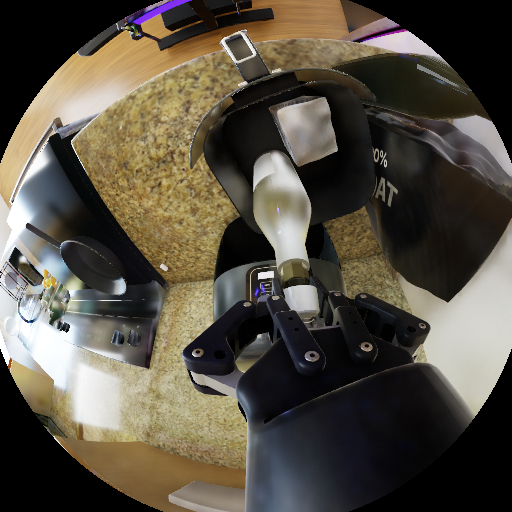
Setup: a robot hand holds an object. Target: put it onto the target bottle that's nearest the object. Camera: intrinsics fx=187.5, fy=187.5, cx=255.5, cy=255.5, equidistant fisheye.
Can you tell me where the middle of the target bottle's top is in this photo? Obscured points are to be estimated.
(296, 284)
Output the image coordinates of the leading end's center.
(298, 292)
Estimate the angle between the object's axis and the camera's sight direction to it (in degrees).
71
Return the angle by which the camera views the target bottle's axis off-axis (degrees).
58
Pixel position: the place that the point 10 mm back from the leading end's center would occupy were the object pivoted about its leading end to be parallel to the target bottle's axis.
(299, 303)
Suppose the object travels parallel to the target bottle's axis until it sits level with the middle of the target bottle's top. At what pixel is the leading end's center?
(296, 279)
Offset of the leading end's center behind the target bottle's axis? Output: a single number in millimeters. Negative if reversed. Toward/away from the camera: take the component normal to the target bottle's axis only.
-7
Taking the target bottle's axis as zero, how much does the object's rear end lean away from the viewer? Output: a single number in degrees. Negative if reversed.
11
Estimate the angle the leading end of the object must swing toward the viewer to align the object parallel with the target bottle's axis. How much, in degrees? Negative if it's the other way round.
-11
